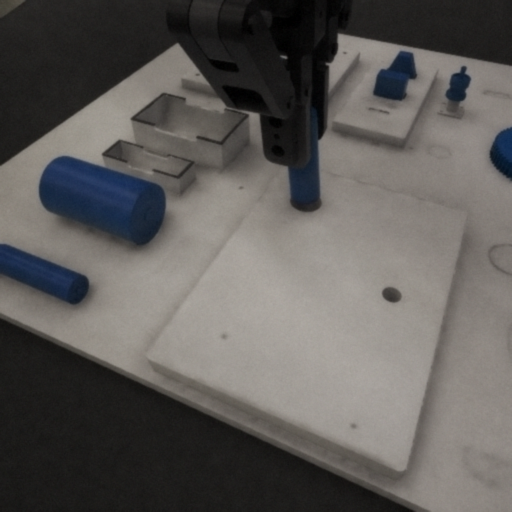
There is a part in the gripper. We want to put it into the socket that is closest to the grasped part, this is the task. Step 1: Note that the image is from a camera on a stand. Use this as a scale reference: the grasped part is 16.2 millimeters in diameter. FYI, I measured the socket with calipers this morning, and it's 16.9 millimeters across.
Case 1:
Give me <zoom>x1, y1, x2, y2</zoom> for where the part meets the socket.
<zoom>250, 160, 350, 260</zoom>
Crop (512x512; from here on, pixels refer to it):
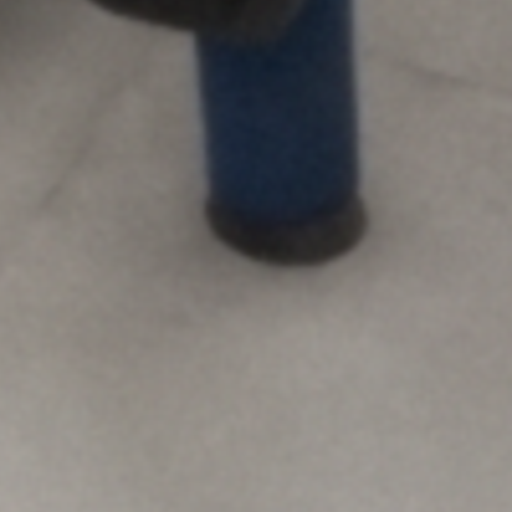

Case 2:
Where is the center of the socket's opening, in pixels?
[286, 212]

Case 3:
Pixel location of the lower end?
[284, 181]

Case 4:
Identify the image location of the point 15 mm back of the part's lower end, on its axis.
[276, 72]

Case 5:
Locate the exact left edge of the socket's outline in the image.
[205, 204]

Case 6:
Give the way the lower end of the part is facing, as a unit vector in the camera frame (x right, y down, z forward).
[0.12, 0.64, 0.76]

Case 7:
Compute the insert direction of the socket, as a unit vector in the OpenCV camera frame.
[-0.01, 0.70, 0.71]

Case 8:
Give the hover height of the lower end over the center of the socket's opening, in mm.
3.9 mm

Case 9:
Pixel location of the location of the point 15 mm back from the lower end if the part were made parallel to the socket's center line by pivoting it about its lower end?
[296, 64]

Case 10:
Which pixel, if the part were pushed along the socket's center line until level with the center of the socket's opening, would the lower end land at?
[280, 210]

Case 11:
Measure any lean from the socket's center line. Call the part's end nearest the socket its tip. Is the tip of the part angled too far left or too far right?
Too far right

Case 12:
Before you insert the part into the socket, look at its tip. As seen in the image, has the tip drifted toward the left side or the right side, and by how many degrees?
The right side, 7 degrees
